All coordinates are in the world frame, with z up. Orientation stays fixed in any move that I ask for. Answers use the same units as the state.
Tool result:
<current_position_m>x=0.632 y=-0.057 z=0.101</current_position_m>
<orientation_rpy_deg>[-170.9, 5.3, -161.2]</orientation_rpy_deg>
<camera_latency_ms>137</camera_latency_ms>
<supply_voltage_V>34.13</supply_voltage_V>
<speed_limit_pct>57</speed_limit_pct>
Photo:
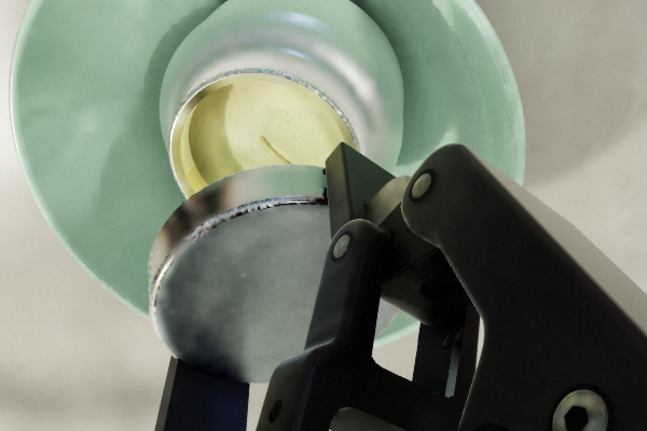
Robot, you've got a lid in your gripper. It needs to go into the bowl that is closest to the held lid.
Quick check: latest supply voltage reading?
34.13 V

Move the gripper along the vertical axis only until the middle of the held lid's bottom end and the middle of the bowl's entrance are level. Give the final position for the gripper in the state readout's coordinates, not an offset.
x=0.632 y=-0.057 z=0.069
